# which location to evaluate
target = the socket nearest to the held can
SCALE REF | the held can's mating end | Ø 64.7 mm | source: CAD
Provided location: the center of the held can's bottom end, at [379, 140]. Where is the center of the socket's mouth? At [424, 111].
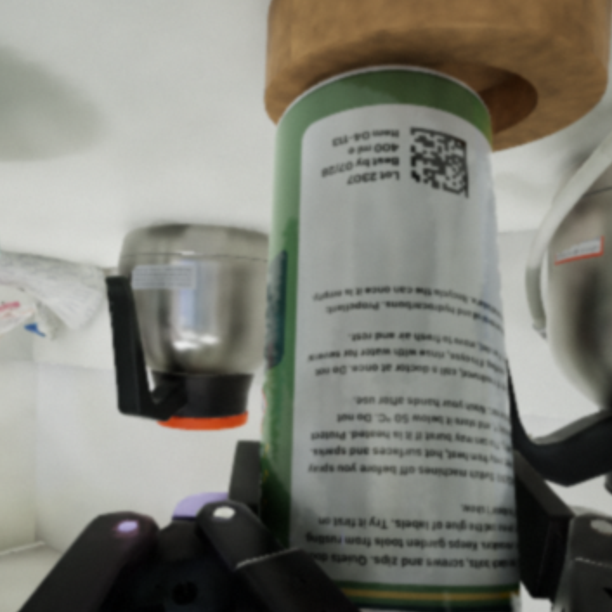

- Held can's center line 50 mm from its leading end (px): [380, 292]
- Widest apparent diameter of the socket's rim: 219 px
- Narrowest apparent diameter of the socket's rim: 84 px
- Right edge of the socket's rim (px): [535, 107]
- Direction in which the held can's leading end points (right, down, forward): [0.04, -0.97, 0.25]
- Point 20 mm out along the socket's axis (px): [420, 176]
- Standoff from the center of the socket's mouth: 11.1 mm
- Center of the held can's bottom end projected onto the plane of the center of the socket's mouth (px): [380, 103]
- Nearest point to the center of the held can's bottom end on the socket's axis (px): [422, 147]

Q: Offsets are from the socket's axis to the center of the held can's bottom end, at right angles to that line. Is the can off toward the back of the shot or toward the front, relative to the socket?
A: Toward the front

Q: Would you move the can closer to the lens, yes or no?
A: No

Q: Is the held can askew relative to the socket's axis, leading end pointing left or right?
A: Left

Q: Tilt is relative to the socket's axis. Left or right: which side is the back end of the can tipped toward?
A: Right

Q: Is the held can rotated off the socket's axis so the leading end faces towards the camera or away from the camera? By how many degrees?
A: Away, 17°
